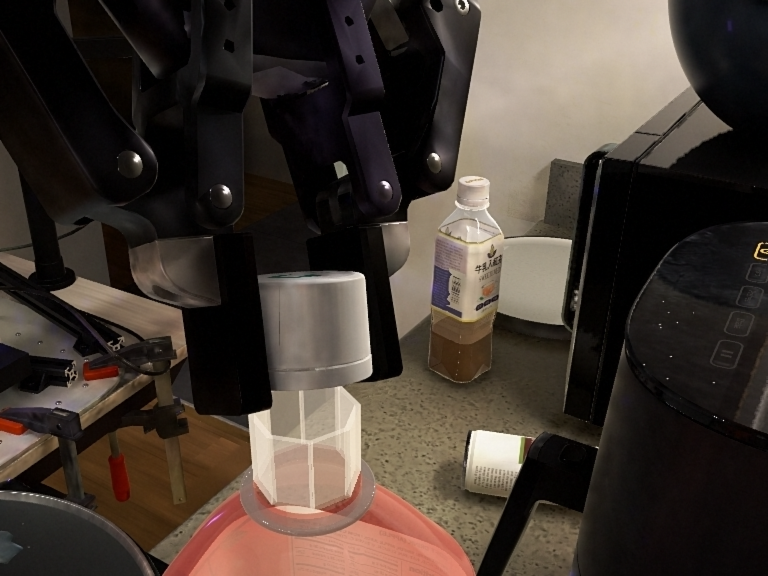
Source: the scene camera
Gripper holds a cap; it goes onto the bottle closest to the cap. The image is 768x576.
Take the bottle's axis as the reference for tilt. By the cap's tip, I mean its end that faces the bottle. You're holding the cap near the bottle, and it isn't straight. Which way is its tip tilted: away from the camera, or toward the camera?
toward

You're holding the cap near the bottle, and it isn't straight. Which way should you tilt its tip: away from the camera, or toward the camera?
away

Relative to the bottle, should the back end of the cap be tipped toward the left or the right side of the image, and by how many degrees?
Toward the right side, 1.8 degrees
